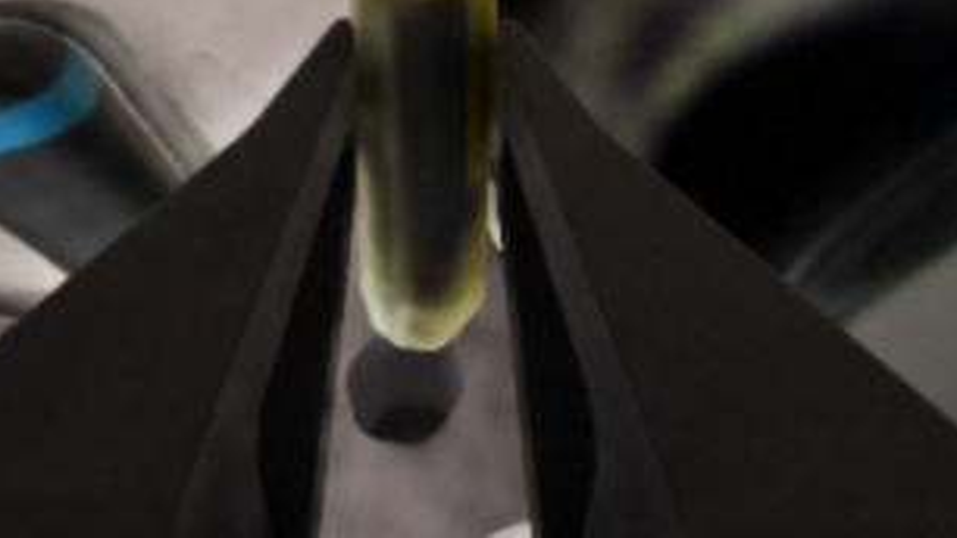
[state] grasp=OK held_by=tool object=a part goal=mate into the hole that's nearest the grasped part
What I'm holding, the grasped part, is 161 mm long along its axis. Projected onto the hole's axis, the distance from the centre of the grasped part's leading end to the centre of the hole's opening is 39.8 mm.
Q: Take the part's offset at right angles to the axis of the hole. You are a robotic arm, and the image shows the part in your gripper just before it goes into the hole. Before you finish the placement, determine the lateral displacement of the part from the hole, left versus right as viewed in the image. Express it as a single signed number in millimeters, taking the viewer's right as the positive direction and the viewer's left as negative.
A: +3.6 mm

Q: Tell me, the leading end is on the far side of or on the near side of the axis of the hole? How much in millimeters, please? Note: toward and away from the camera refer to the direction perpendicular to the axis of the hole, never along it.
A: near side, 10.6 mm

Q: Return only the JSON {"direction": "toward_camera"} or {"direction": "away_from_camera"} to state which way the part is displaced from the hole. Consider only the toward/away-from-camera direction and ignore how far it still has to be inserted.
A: {"direction": "toward_camera"}

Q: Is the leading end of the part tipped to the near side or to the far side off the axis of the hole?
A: near side

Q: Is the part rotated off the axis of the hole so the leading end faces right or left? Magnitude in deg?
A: left, 1°
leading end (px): [422, 316]
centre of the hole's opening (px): [404, 380]
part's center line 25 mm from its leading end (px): [422, 199]
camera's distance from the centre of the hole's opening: 19.3 cm
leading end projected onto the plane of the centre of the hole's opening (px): [426, 438]
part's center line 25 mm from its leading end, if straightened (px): [419, 218]
